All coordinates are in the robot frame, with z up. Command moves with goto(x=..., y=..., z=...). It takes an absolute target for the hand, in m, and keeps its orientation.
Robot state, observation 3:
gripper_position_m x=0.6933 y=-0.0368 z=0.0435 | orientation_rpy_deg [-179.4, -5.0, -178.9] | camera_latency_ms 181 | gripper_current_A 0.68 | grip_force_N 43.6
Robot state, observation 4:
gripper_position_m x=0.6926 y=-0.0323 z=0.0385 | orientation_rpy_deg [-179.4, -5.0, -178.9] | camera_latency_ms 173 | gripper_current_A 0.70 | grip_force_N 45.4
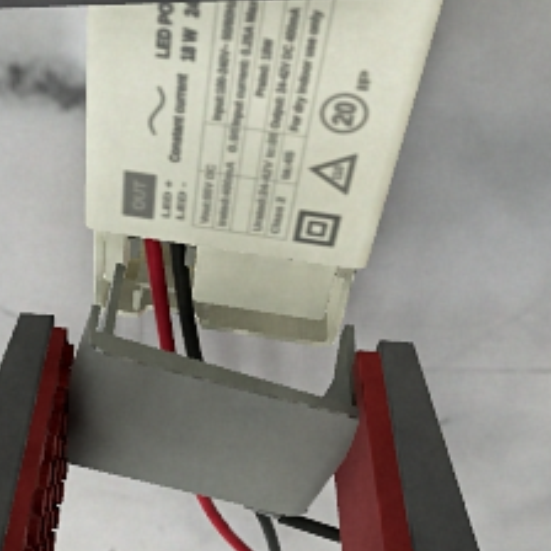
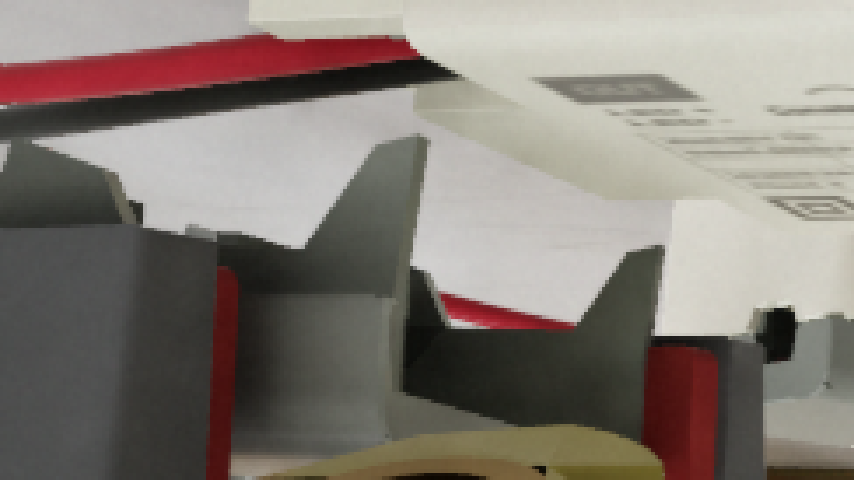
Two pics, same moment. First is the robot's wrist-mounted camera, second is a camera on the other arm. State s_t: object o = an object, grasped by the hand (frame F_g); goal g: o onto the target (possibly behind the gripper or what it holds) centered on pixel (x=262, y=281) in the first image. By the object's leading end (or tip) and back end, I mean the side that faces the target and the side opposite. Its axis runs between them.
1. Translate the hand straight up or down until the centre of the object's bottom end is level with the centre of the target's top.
goto(x=0.6926, y=-0.0323, z=0.0349)
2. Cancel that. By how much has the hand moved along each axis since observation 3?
x=-0.0007 y=0.0045 z=-0.0050
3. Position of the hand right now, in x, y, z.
x=0.6926 y=-0.0323 z=0.0385
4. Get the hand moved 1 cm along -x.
goto(x=0.6826, y=-0.0323, z=0.0385)
